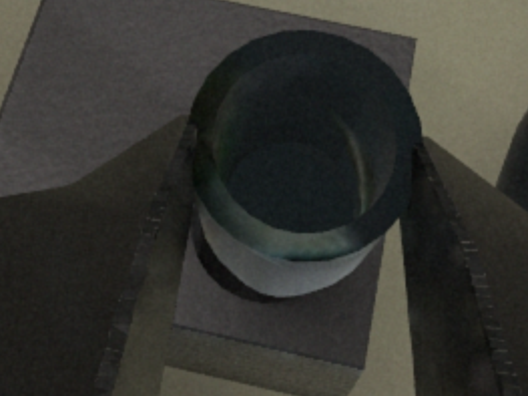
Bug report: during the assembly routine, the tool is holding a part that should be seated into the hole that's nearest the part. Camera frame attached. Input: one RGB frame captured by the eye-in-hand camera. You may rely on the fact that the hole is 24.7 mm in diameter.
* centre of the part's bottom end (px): (282, 232)
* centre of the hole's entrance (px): (269, 224)
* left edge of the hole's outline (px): (191, 215)
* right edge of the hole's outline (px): (347, 233)
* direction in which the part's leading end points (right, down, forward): [-0.03, 0.37, 0.93]
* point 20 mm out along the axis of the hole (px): (273, 180)
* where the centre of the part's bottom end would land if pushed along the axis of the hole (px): (280, 247)
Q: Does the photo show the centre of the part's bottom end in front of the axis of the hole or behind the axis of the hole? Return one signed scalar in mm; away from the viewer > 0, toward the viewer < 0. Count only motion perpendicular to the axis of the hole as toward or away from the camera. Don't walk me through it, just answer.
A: -3.5
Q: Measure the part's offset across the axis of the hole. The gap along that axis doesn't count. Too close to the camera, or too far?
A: Too close.
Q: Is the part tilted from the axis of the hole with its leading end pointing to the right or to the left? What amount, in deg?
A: left, 1°
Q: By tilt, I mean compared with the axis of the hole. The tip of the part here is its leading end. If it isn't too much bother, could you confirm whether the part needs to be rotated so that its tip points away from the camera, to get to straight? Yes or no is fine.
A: No
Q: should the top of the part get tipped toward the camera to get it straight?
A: no
